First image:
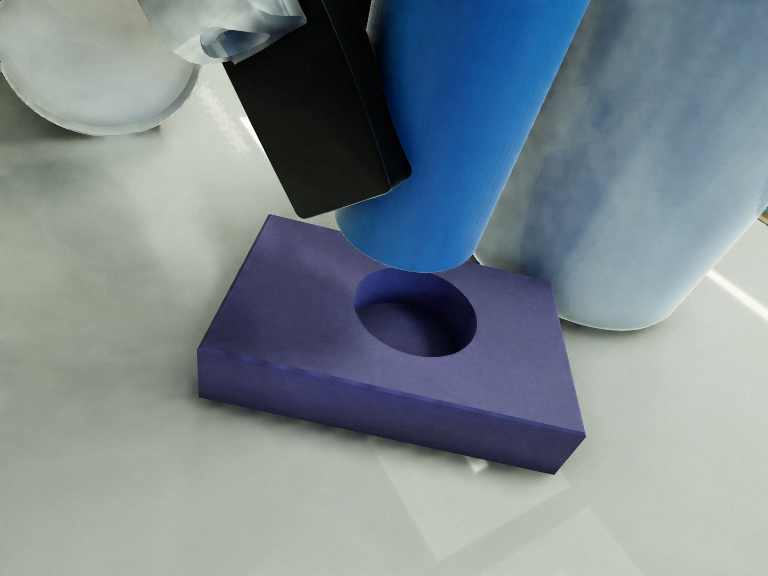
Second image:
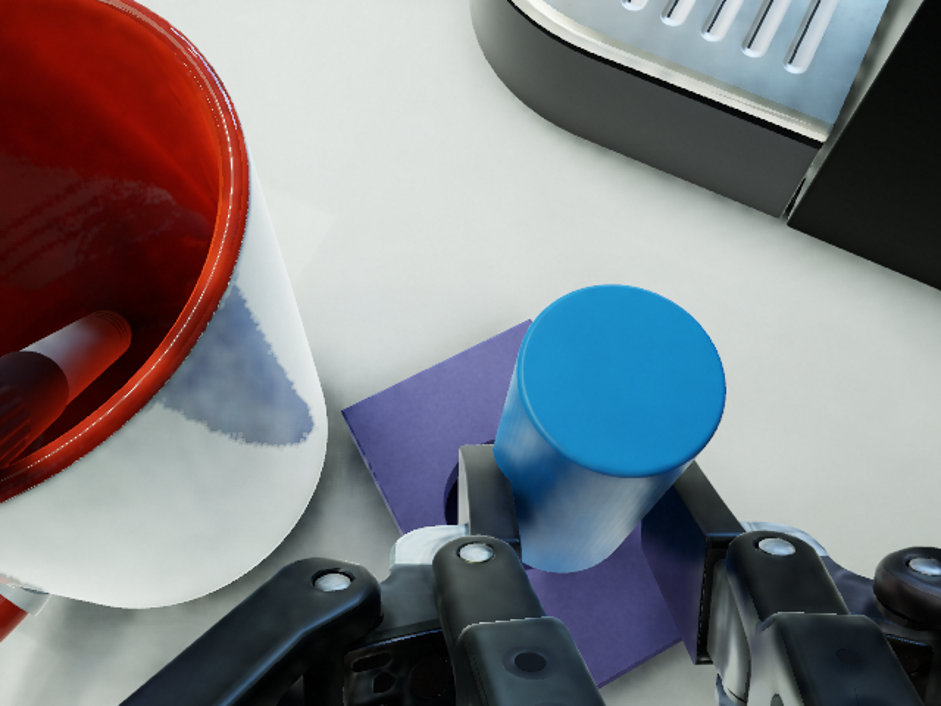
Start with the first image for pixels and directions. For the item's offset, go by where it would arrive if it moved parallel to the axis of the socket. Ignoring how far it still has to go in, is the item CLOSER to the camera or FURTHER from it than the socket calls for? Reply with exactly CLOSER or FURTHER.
CLOSER

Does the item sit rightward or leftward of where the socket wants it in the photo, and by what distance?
Leftward, 7.7 mm

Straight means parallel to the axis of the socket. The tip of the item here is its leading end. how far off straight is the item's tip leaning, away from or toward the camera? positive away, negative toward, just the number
+4°

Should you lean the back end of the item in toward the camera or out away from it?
away
